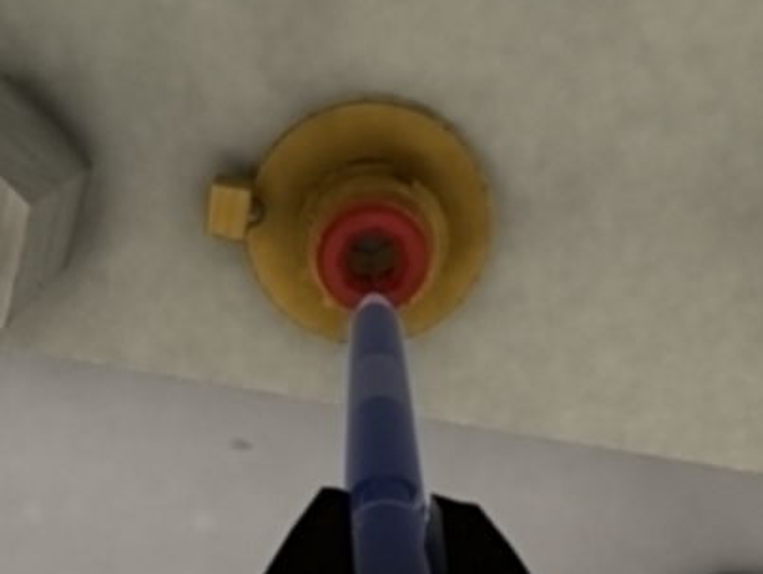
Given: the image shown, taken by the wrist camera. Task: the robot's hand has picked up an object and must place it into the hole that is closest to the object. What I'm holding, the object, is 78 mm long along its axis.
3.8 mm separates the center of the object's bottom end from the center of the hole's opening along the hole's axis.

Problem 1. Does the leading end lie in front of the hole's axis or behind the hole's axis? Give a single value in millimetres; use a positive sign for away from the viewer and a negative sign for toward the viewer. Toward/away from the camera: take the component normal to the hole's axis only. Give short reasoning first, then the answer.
Leading end at (374, 303), hole at (373, 262)
Gap along the axis ≈ 3.8 mm
Pushed straight in, it lands at (373, 295)
Its miss has a component of 32.6 px away from the viewer
Scale that way ≈ 6.06 px/mm
Offset = 32.6 / 6.06 = 5.4 mm
Answer: 5.4
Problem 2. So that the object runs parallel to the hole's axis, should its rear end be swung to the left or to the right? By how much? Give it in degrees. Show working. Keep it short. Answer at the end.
Leading end at (374, 303)
50 mm back along its center line: (382, 467)
If it were straight, that would be at (396, 467)
The difference has a component of 13.4 px to the left
At about 9.97 px/mm, that's 13.4 / 9.97 = 1.3 mm
Its rear end leans asin(1.3 / 50) = 1° that way, so its leading end points to the right
Answer: Right, 1 degree
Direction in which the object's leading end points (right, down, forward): [0.01, -0.41, 0.91]
